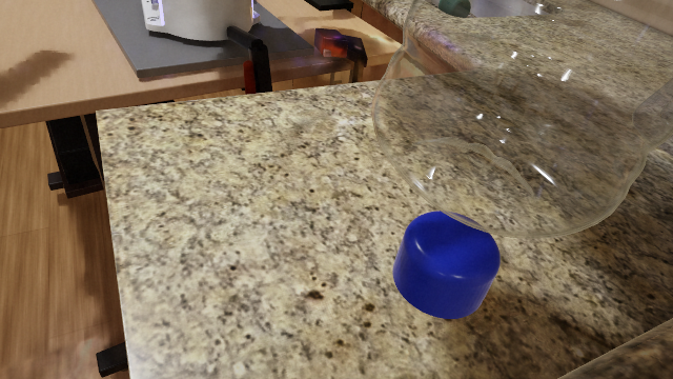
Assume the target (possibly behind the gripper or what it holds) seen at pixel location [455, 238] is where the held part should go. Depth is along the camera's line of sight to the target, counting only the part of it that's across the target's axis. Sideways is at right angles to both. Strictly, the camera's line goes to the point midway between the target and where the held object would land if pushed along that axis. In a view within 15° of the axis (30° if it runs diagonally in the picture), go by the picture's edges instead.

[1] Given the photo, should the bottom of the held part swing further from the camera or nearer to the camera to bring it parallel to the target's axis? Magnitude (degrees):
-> Further, 10 degrees
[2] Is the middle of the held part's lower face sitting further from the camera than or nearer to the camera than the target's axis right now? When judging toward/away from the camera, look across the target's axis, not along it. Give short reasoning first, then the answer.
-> Bottom at (470, 178), target at (455, 238)
Gap along the axis ≈ 22.2 mm
Pushed straight on, it lands at (447, 233)
Its miss has a component of 1.8 px further from the camera
Scale that way ≈ 2.14 px/mm
Offset = 1.8 / 2.14 = 0.8 mm
=> Further
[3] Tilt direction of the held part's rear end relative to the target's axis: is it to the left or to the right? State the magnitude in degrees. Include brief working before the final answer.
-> Bottom at (470, 178)
30 mm back along its center line: (526, 79)
If it were straight, that would be at (510, 80)
The difference has a component of 14.3 px to the right
At about 4.36 px/mm, that's 14.3 / 4.36 = 3.3 mm
Its rear end leans asin(3.3 / 30) = 6° that way, so its bottom points to the left
=> Right, 6 degrees
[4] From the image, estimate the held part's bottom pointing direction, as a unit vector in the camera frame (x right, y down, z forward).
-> [-0.30, 0.79, 0.53]
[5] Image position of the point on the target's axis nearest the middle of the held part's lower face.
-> (479, 183)
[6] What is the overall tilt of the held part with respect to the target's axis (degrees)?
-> 12 degrees
